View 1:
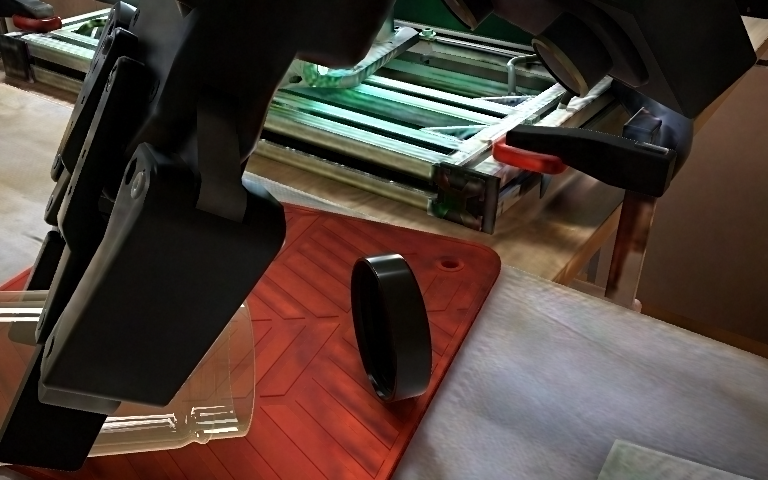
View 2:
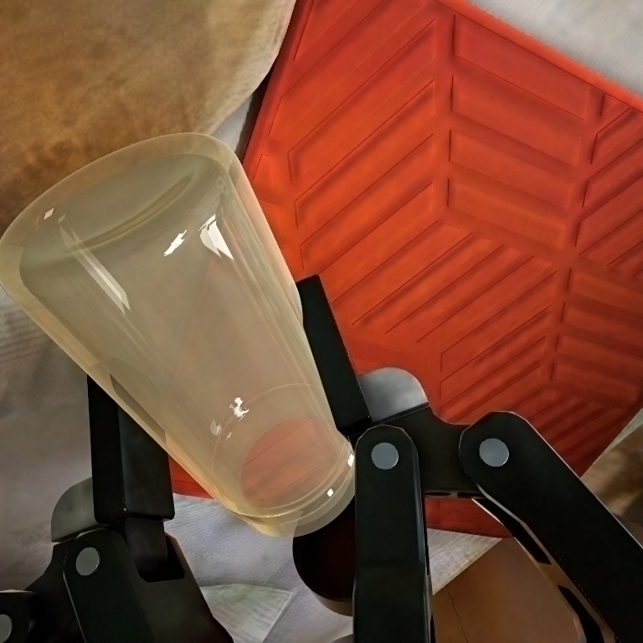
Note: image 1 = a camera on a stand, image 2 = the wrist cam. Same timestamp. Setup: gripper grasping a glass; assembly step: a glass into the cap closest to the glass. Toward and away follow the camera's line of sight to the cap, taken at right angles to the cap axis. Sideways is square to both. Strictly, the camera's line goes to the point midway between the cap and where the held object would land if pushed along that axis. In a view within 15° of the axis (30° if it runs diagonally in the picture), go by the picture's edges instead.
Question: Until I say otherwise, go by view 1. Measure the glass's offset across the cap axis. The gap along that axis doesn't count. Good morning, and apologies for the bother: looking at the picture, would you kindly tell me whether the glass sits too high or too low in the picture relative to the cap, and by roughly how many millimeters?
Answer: Too low, by 2.2 mm
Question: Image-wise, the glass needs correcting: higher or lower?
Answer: Higher
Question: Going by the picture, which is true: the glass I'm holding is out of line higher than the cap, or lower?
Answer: lower
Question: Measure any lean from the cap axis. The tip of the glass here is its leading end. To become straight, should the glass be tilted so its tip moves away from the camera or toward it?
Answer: It should be tilted so its tip moves toward the camera.
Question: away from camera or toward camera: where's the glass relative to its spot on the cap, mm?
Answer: toward camera, 5.7 mm
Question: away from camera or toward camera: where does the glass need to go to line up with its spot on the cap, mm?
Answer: away from camera, 5.7 mm
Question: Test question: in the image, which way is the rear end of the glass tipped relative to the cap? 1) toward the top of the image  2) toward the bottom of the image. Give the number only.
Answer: 1
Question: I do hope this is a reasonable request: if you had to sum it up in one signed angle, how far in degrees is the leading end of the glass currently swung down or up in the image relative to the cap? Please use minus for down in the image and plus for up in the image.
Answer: -7.9°
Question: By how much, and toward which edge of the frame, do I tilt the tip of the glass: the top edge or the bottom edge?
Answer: 7.9° toward the top edge
